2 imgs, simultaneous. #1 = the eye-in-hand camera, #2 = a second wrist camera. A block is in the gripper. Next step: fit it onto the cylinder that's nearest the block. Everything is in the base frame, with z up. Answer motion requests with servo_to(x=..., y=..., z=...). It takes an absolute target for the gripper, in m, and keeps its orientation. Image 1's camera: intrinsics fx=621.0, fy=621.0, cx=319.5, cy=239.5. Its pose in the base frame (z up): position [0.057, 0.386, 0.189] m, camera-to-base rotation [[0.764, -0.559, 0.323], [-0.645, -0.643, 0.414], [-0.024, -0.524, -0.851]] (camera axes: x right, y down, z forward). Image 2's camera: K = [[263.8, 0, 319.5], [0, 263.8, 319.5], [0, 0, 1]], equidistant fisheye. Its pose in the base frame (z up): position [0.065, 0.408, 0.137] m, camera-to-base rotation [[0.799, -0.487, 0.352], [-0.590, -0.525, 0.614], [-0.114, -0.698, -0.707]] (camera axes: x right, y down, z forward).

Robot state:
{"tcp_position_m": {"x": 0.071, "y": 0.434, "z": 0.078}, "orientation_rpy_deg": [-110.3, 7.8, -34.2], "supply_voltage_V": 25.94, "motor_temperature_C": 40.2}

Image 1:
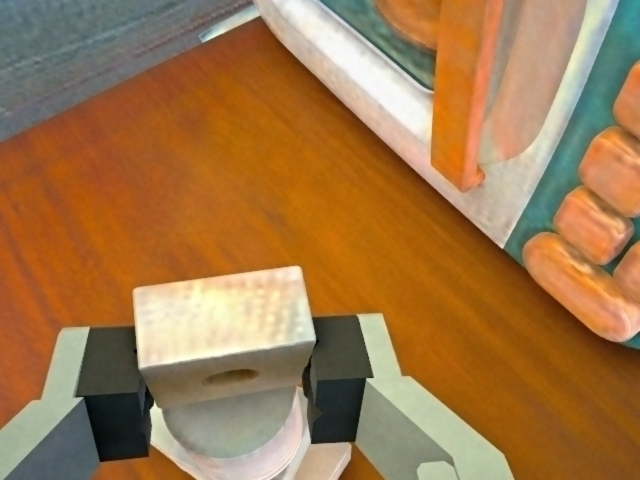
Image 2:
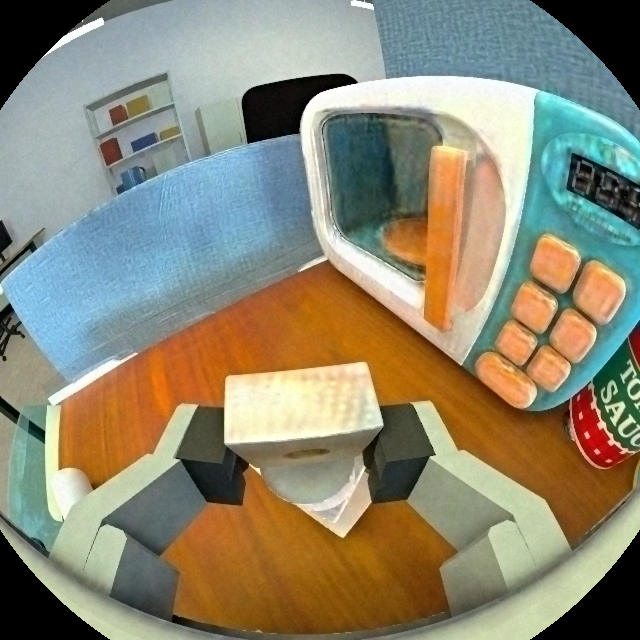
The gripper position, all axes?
{"x": 0.071, "y": 0.434, "z": 0.078}
